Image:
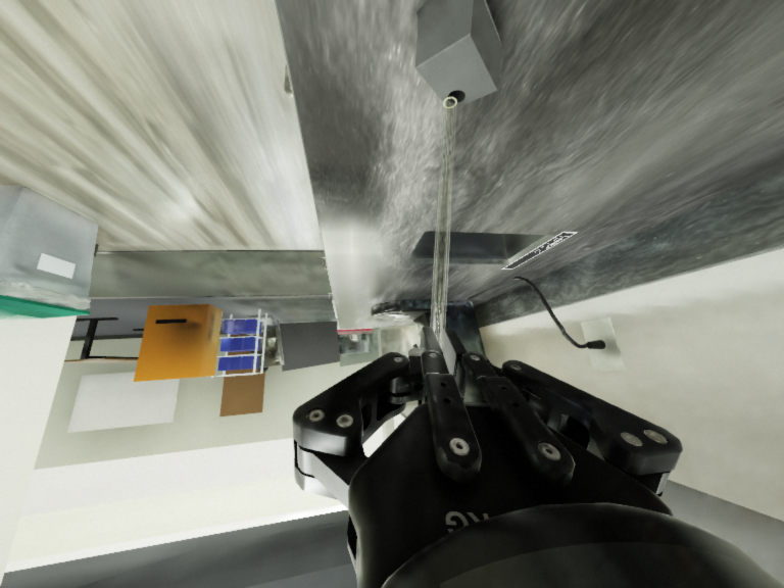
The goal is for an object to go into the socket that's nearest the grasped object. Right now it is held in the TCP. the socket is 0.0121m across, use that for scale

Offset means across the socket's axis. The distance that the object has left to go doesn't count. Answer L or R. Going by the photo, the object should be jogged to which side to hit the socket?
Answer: R
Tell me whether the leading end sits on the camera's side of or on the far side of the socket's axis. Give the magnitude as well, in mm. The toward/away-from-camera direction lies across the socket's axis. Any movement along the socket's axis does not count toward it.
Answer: Far side, 3.9 mm
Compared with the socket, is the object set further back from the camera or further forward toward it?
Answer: Further back
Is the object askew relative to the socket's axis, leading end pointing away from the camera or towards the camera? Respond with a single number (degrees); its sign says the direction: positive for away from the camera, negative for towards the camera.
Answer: 7
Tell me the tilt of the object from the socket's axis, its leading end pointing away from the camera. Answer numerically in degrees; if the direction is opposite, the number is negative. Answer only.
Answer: 7
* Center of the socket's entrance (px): [456, 96]
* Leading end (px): [449, 102]
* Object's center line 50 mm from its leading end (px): [446, 169]
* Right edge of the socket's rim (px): [465, 96]
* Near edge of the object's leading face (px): [450, 96]
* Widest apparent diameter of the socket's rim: 18 px
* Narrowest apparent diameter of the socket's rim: 12 px
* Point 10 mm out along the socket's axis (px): [455, 111]
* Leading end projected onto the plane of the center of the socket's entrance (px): [450, 101]
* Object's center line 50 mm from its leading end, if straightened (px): [444, 173]
